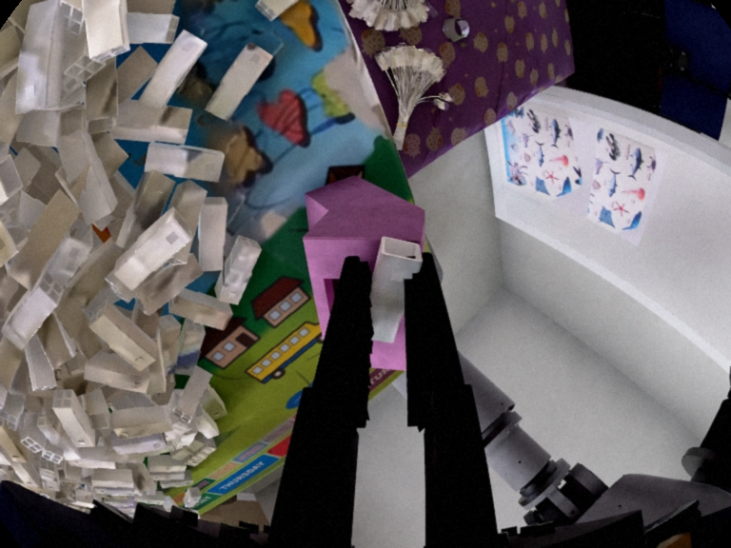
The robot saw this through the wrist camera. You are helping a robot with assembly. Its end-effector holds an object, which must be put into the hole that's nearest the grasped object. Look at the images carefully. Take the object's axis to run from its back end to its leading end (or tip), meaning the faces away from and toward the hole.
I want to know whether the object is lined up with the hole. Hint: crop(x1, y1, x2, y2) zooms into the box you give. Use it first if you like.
crop(250, 130, 590, 470)
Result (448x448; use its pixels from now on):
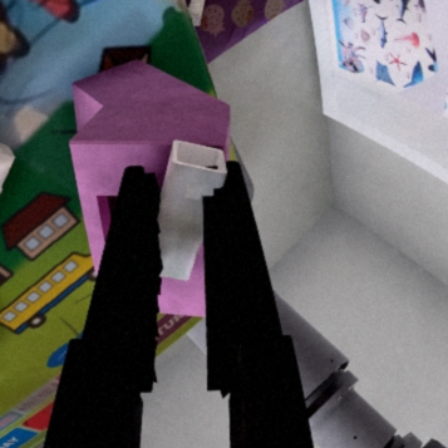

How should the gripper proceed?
Swing the object's back end 8 deg left, pivoting on its leading end. Turn it 16 deg counterclockwise, as seen from its back end. Shift the object 0.0071 m left and 0.0206 m to the far side. Then slide it straight in.

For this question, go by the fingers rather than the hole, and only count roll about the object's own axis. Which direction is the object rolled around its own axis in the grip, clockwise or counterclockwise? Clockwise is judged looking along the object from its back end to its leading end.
clockwise
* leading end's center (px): [182, 201]
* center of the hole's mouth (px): [131, 249]
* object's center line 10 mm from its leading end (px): [182, 230]
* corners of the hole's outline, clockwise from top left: [96, 195], [154, 197], [163, 295], [113, 290]
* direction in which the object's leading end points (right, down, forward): [0.07, -0.51, 0.86]
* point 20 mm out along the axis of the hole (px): [107, 308]
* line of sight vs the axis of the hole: 42 deg
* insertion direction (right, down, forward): [0.21, -0.50, 0.84]
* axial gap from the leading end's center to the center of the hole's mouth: 0.0040 m
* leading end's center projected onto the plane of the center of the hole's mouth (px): [185, 191]
